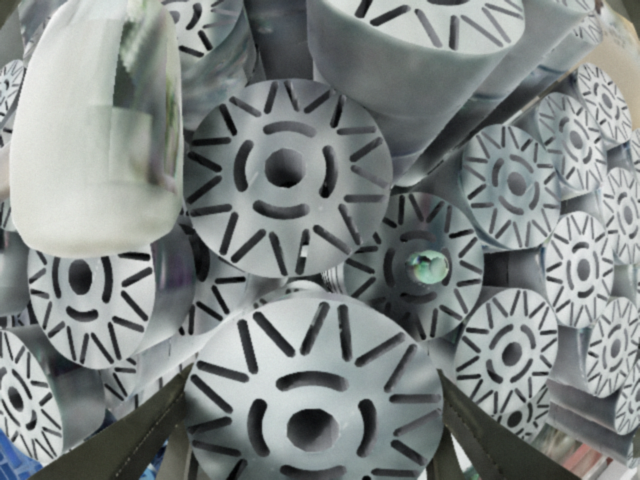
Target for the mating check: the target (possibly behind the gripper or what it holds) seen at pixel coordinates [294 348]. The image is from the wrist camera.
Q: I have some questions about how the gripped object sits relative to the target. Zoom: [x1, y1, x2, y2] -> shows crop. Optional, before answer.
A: [180, 170, 490, 480]
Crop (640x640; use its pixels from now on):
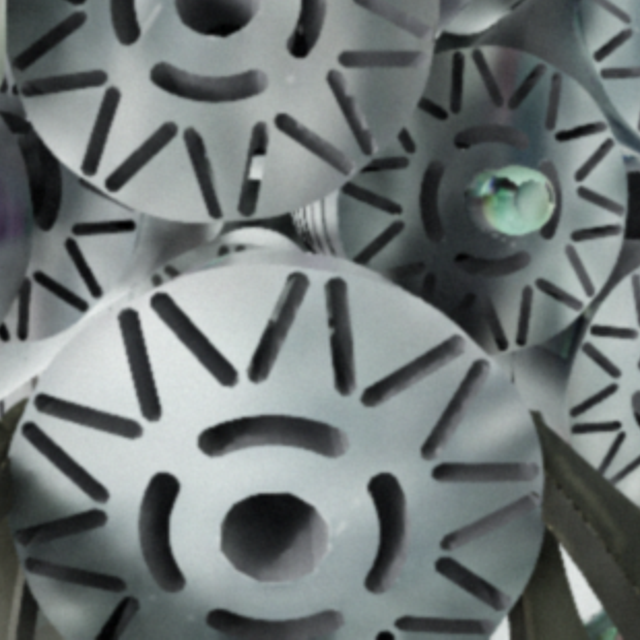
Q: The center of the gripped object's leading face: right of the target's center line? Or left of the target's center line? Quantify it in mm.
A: 12.1 mm right
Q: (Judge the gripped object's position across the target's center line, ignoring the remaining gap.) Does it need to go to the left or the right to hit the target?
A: left
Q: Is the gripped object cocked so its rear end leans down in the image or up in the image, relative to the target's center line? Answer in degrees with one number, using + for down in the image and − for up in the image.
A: -1
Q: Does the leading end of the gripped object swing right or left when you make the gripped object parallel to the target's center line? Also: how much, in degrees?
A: 1° left
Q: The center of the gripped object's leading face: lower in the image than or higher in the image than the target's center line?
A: Higher
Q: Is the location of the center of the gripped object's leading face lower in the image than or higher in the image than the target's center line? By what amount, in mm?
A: 2.7 mm higher
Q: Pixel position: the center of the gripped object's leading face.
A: (278, 440)
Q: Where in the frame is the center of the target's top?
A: (237, 368)
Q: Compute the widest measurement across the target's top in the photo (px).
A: 253
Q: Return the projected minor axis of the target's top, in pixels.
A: 238
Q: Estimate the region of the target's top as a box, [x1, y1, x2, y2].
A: [113, 241, 363, 483]
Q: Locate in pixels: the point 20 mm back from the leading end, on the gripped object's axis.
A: (276, 480)
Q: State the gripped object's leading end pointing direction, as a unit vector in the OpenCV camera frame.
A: [0.00, 0.11, 0.99]
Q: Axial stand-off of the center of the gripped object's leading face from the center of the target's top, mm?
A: 66.3 mm
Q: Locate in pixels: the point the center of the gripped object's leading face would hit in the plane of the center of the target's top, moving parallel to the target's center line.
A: (278, 360)
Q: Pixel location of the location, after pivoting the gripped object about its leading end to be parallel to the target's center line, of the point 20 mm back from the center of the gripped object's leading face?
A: (278, 483)
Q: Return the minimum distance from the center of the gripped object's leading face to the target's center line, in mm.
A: 12.4
